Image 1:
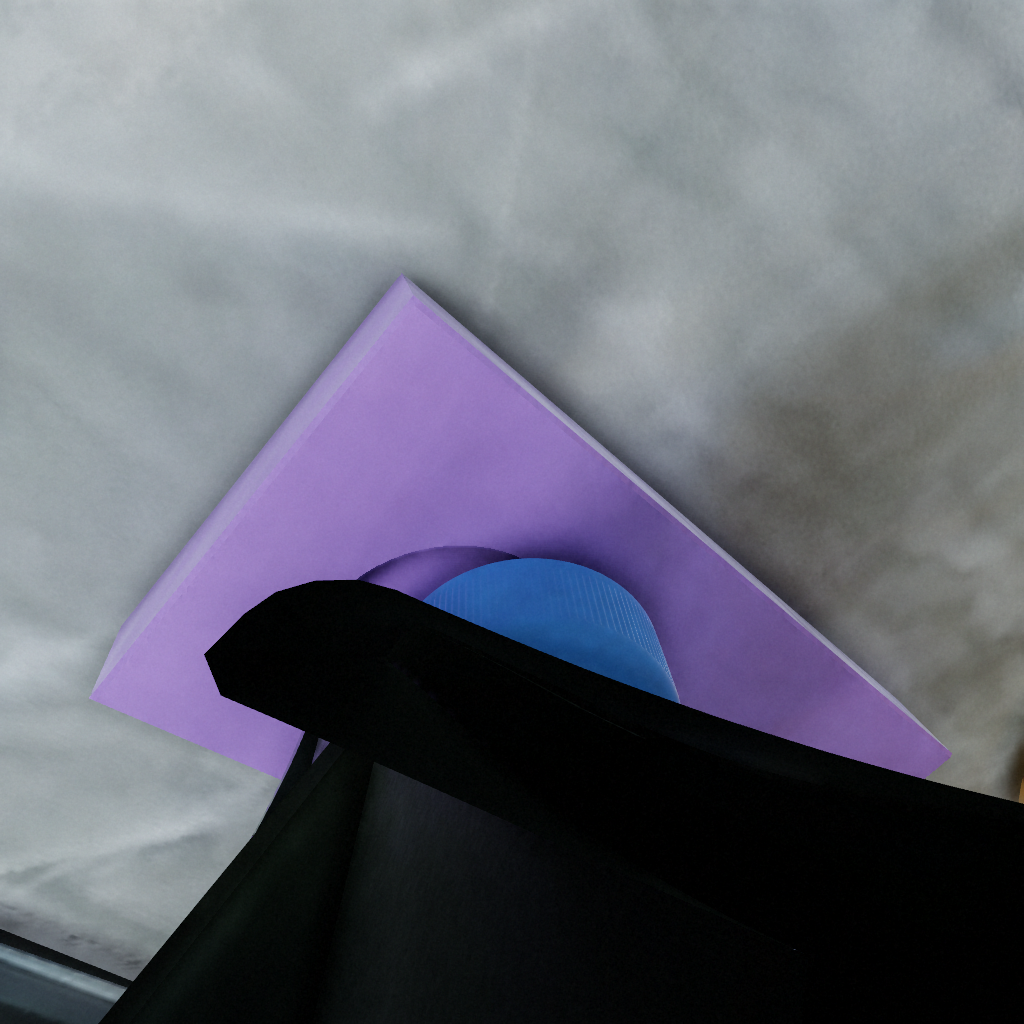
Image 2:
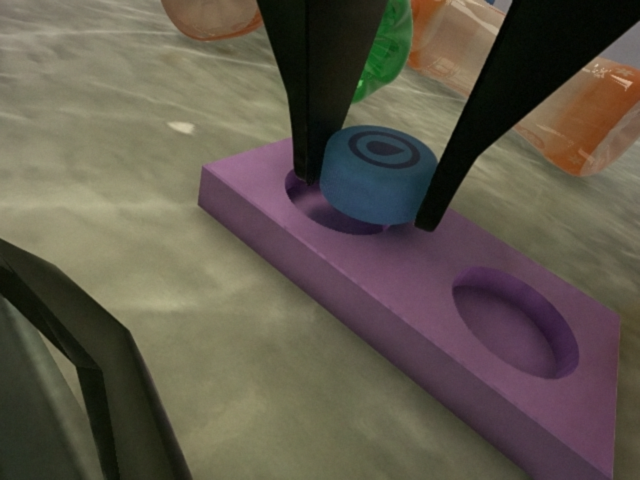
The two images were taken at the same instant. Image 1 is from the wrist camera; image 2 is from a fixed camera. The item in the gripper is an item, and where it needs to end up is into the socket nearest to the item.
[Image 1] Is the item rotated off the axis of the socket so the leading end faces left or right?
Right
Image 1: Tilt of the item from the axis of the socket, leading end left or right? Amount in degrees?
Right, 9.2°
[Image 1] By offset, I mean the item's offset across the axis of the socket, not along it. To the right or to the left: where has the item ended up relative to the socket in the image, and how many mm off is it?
To the right, 9.2 mm
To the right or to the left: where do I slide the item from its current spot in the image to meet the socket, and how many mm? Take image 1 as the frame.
To the left, 9.2 mm
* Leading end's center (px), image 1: x=526, y=674
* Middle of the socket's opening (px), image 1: x=447, y=667
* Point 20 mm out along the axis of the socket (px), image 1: x=474, y=791
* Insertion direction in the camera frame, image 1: [-0.21, -0.44, 0.87]
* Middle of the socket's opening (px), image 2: x=340, y=195
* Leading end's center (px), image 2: x=373, y=189
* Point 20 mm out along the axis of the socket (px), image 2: x=364, y=137
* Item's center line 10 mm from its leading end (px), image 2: x=380, y=161
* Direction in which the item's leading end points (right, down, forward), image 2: [-0.13, 0.73, 0.67]
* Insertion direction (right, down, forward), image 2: [-0.29, 0.72, 0.63]
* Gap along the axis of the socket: 4.1 mm
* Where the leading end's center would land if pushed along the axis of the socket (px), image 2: x=368, y=200
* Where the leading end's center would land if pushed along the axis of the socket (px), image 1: x=519, y=653
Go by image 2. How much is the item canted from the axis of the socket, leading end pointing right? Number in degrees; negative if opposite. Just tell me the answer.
8.6
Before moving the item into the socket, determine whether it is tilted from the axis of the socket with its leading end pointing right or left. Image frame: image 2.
Right
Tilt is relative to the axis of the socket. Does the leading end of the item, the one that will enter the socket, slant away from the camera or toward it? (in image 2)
away
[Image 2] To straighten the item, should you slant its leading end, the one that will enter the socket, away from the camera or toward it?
toward
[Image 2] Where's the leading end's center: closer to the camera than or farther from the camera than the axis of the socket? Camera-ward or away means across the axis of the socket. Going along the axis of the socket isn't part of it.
Farther
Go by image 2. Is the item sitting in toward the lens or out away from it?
out
